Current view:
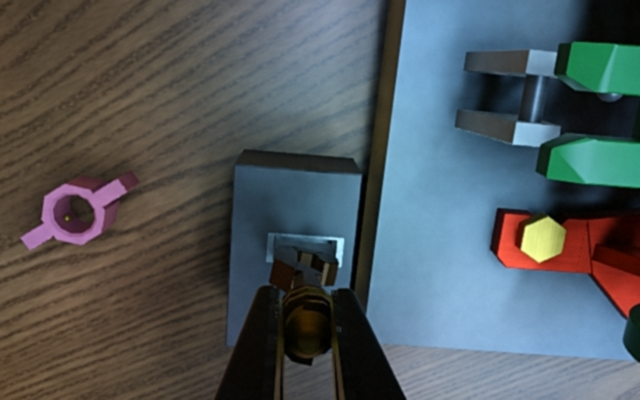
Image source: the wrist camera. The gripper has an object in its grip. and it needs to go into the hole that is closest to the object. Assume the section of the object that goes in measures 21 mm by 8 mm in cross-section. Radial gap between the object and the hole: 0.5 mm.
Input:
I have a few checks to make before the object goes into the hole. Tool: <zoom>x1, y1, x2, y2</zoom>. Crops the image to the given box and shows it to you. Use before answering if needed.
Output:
<zoom>160, 130, 430, 400</zoom>
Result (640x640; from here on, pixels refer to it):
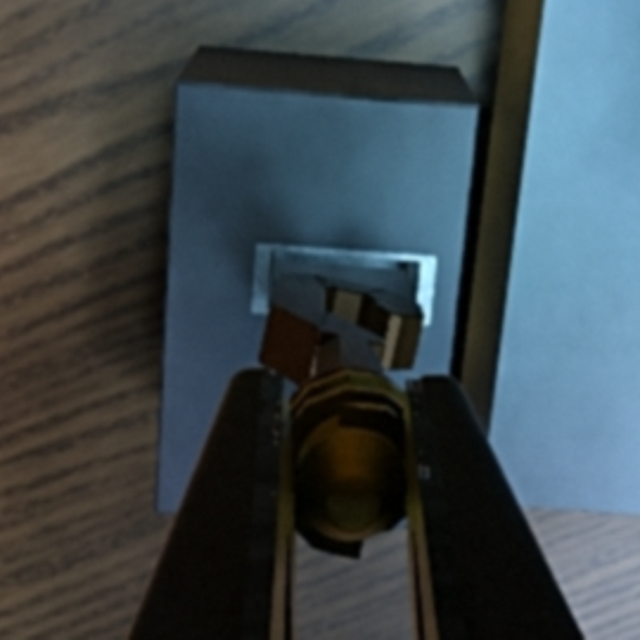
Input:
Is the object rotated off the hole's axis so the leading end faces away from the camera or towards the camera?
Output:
away
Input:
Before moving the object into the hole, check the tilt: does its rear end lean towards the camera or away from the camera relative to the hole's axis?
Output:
towards
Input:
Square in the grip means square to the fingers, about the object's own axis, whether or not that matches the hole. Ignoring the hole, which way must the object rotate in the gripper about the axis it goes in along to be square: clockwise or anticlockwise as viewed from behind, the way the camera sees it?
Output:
anticlockwise
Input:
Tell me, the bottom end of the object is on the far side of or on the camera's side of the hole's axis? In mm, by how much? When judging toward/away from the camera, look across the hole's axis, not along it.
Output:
3.0 mm to the far side
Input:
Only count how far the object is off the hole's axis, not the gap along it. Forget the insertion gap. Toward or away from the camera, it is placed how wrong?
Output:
Too far away from the camera
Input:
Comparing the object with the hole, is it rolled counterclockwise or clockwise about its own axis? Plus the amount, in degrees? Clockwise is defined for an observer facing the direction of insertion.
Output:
8° clockwise
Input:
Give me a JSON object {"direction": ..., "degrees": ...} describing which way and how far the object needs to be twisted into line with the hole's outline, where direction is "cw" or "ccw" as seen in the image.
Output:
{"direction": "ccw", "degrees": 8}
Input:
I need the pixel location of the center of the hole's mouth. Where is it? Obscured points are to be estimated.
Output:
[343, 285]
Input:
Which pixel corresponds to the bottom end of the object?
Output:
[343, 307]
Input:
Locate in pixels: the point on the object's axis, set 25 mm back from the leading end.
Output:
[345, 352]
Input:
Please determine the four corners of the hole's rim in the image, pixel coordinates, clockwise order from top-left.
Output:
[270, 250], [421, 261], [415, 319], [266, 308]
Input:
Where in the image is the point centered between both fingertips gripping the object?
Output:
[347, 415]
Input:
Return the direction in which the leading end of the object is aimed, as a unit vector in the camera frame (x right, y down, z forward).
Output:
[-0.04, -0.11, 0.99]
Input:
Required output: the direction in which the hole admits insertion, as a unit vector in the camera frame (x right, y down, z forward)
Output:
[-0.03, -0.25, 0.97]
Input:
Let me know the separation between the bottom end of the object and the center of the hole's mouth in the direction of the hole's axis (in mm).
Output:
1.4
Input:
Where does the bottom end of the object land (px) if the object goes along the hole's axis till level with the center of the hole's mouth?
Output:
[343, 304]
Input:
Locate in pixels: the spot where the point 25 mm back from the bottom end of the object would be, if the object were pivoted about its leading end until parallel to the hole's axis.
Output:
[344, 378]
